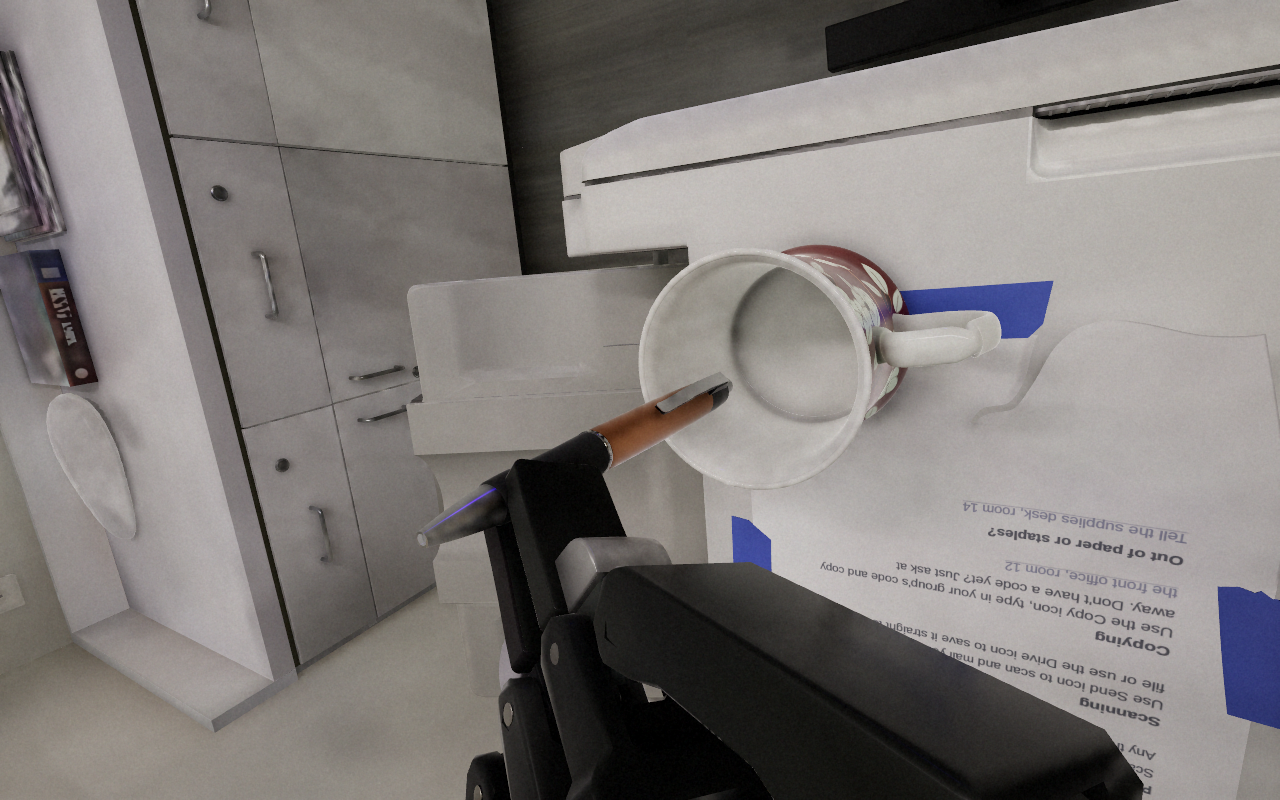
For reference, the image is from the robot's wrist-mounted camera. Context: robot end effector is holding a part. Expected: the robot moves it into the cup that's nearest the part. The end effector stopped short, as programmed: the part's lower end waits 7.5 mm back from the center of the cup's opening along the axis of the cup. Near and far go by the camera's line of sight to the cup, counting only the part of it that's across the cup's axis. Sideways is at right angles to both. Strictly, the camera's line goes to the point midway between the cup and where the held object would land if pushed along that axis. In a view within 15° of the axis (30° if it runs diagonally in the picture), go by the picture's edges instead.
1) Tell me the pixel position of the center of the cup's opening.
(743, 372)
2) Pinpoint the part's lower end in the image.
(726, 385)
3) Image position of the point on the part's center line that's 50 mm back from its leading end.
(659, 419)
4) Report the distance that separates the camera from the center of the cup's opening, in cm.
24.1 cm
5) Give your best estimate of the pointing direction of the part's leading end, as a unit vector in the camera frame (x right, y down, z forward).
[0.52, -0.23, 0.82]
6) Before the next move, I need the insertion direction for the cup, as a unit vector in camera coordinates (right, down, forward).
[0.52, -0.23, 0.82]
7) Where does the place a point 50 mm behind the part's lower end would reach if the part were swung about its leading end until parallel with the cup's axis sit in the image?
(660, 419)
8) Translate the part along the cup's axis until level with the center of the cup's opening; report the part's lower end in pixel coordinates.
(733, 381)
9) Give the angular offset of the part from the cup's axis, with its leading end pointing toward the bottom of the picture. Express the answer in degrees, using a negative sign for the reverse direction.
0
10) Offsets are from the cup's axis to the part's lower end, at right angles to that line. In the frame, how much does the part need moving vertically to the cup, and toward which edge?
1 mm, toward the top edge
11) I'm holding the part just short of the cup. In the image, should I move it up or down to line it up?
up
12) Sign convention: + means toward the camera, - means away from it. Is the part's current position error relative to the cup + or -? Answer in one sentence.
The error is -.
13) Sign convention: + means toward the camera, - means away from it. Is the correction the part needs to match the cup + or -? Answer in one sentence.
The correction is +.
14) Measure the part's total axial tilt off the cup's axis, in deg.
1°
